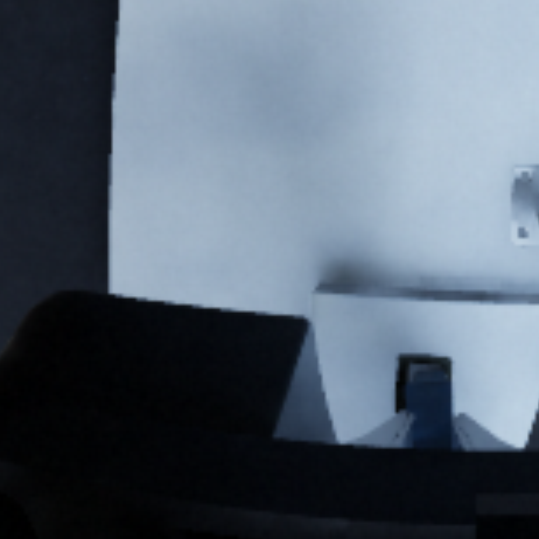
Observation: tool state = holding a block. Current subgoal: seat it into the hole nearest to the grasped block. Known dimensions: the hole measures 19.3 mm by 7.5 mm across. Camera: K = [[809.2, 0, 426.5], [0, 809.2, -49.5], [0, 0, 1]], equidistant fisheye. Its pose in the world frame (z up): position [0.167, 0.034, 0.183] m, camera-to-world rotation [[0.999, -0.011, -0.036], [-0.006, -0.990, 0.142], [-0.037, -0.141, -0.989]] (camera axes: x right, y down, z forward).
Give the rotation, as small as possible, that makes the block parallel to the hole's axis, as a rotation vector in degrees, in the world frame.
[0, -1, 0]
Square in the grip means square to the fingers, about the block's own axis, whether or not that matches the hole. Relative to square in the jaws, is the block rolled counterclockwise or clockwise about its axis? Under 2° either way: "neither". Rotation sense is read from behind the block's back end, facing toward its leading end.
counterclockwise
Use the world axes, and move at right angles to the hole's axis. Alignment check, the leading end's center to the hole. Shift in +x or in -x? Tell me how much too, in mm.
2.3 mm -x
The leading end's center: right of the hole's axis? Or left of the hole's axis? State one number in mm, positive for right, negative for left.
2.4
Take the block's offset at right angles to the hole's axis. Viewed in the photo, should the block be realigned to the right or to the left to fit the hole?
Left
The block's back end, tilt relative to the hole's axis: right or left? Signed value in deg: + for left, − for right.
-1
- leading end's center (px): (433, 406)
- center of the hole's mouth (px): (422, 403)
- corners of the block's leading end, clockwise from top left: (415, 370), (445, 368), (450, 441), (421, 443)
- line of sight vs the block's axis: 25°
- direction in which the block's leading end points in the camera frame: [0.02, 0.14, 0.99]
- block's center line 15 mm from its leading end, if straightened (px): (430, 435)
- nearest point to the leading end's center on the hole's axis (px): (422, 405)
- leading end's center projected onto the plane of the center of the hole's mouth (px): (433, 404)
